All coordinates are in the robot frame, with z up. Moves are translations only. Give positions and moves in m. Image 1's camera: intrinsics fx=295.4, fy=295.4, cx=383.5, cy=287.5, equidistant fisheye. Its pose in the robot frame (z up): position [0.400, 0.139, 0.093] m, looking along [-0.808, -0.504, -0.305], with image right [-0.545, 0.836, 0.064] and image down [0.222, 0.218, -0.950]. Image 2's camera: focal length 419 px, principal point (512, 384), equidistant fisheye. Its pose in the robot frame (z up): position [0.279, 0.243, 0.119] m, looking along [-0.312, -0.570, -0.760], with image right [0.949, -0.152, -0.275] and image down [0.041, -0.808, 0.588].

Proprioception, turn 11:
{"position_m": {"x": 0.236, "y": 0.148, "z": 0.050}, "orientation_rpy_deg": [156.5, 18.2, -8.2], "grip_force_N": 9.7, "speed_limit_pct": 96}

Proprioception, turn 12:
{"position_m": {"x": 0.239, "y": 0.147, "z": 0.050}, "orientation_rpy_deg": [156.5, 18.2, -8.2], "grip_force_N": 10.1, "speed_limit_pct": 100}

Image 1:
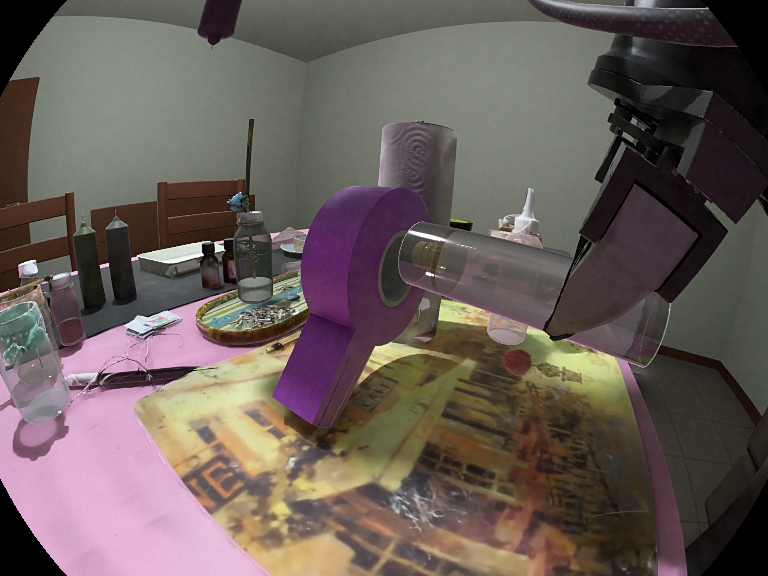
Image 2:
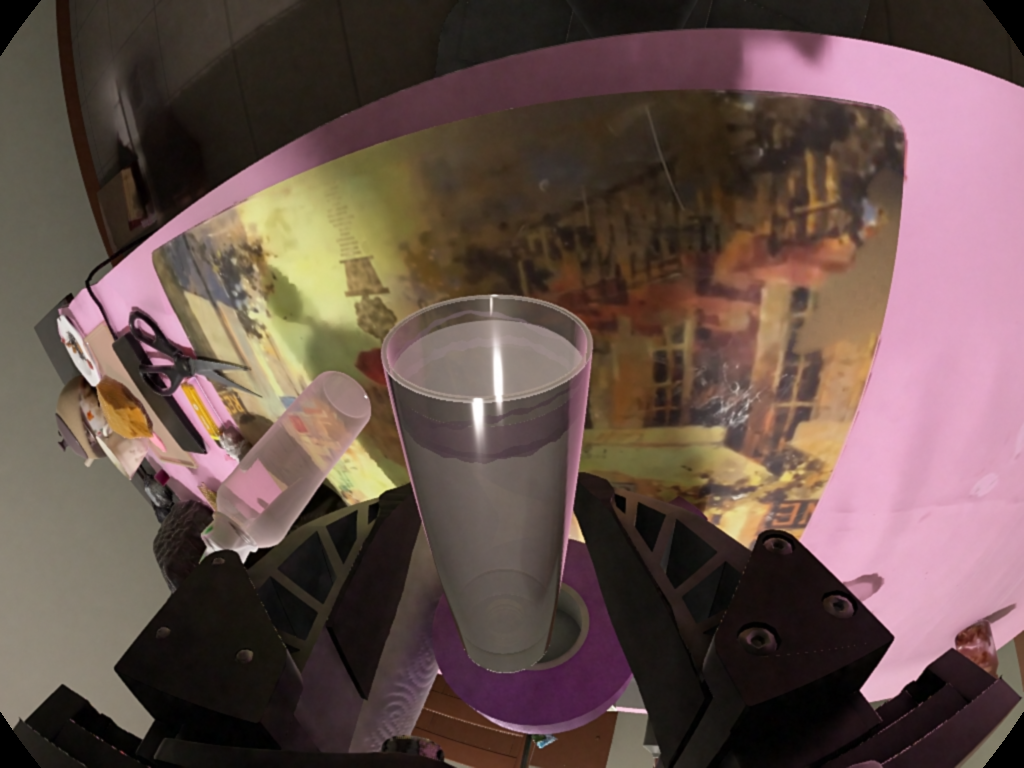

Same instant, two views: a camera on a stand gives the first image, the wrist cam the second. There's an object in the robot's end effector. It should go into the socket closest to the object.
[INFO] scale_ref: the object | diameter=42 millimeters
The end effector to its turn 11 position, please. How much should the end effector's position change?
{"x": -0.003, "y": 0.001, "z": 0.000}

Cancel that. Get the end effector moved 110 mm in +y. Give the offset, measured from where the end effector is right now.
{"x": 0.000, "y": 0.110, "z": 0.000}

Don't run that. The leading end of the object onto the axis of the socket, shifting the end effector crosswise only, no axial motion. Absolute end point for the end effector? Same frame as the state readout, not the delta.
{"x": 0.250, "y": 0.147, "z": 0.040}
